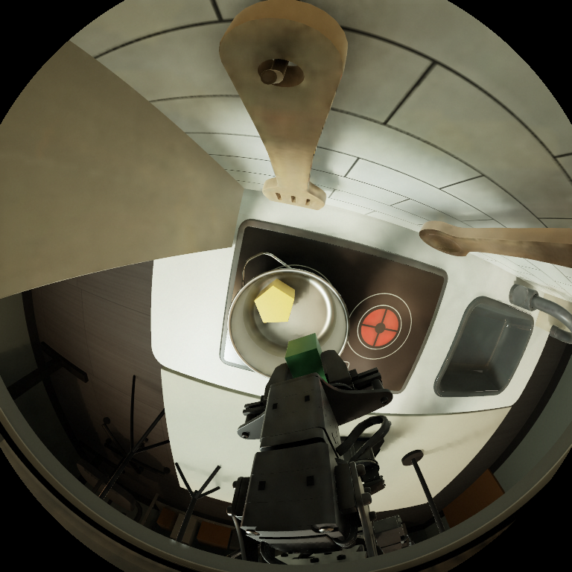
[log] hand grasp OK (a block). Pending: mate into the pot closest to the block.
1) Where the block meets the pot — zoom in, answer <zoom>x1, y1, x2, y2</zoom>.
<zoom>170, 230, 430, 490</zoom>
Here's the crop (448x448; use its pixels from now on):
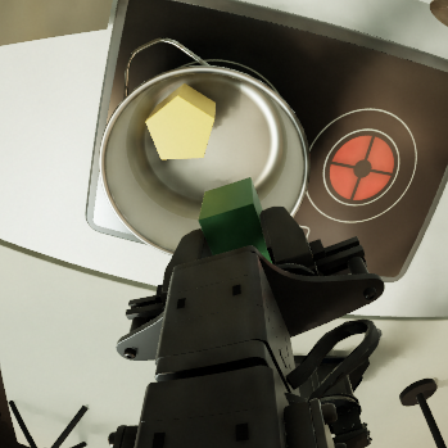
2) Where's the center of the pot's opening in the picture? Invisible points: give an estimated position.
(203, 173)
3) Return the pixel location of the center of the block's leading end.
(239, 215)
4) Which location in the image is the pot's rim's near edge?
(202, 71)
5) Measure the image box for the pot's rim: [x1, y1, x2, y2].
[104, 71, 305, 257]
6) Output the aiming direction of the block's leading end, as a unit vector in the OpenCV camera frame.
[0.09, -0.13, 0.99]
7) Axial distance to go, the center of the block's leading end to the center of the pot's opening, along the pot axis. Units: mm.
13.3 mm
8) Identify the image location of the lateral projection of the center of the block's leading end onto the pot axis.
(202, 183)
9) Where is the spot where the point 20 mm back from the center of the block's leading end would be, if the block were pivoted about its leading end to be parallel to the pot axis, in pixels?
(240, 234)
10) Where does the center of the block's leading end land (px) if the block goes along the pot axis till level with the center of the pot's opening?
(238, 204)
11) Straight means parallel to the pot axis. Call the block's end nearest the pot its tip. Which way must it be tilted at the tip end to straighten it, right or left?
left
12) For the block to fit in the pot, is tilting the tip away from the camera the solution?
No
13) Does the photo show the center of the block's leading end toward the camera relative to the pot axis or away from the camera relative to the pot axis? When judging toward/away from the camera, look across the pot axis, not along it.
away
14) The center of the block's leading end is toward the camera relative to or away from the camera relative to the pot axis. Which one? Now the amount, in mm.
19.2 mm away
